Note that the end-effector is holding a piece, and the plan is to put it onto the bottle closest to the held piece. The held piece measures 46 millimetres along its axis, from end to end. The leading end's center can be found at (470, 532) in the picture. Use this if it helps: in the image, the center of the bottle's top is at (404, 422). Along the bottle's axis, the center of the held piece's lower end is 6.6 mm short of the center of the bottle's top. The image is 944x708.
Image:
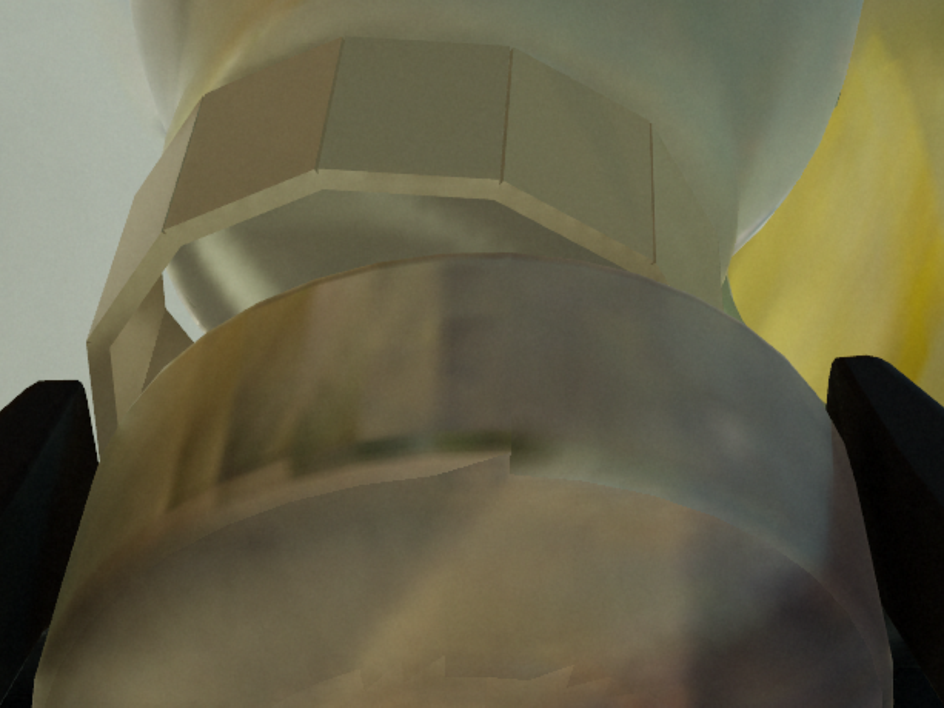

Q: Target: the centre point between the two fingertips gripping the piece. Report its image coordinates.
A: (460, 445)
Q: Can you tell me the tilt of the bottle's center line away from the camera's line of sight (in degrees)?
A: 45°
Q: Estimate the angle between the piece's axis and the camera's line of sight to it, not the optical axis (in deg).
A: 44°
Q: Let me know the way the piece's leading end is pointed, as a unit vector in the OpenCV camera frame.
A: [-0.03, -0.52, 0.85]
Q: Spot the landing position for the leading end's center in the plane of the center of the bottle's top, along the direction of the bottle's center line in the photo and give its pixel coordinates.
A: (476, 450)
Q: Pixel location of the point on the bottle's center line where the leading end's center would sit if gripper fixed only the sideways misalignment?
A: (394, 504)
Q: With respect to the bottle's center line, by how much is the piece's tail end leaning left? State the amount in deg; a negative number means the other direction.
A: -5
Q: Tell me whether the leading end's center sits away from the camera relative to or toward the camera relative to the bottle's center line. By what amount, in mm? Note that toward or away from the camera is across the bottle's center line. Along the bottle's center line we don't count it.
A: away, 1.7 mm
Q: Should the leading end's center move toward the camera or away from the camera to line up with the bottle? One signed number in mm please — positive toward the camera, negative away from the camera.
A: 1.7
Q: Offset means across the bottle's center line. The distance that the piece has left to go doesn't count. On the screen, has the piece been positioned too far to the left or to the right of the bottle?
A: It has been positioned too far to the right.
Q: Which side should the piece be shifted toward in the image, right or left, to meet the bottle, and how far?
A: Left, 4.5 mm
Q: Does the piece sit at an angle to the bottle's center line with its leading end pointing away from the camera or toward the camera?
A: away
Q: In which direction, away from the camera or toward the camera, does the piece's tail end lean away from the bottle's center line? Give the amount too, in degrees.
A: toward, 4°
